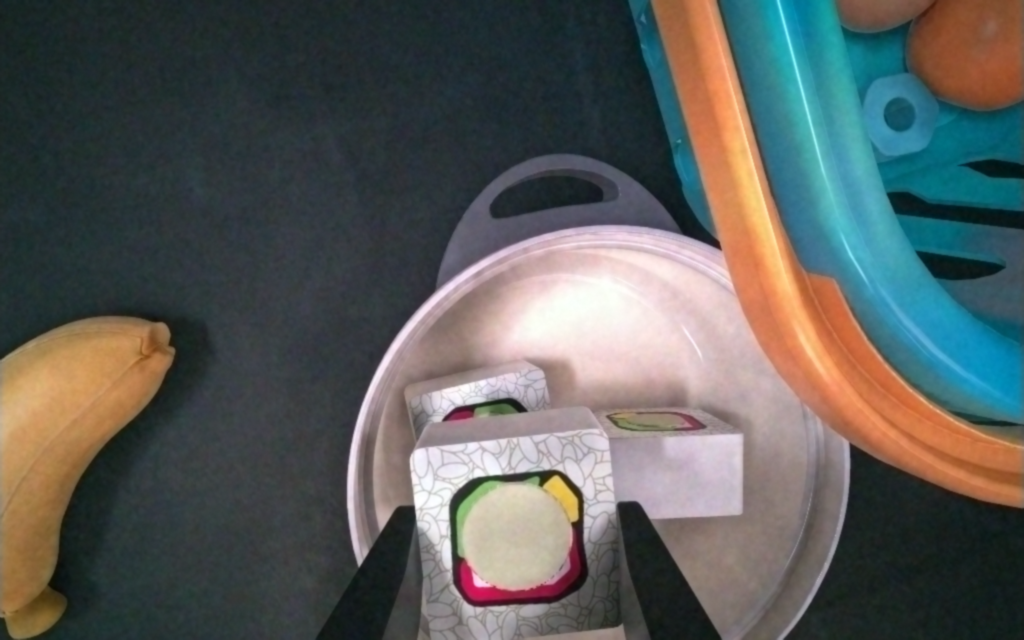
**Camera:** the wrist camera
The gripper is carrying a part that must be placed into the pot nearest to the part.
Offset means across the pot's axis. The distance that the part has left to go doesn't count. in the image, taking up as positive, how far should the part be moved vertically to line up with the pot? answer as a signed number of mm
+1 mm
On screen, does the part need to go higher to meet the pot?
Yes
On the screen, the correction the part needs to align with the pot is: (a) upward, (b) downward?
(a) upward
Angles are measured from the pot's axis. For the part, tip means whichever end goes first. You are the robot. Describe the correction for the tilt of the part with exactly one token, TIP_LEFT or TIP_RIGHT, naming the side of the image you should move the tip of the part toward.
TIP_LEFT
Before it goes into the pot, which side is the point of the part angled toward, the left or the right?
It's angled toward the right.
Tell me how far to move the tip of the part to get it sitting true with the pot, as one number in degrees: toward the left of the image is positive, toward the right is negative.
7°
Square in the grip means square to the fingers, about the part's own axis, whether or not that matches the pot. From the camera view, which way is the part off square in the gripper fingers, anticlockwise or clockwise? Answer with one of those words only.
anticlockwise
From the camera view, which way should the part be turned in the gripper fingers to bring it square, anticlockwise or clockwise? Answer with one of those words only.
clockwise
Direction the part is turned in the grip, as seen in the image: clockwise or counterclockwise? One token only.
counterclockwise
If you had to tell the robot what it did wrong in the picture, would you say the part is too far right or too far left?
I'd say it's too far left.
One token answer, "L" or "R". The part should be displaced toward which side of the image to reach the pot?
R
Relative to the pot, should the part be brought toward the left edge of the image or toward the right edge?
It should be brought toward the right edge.
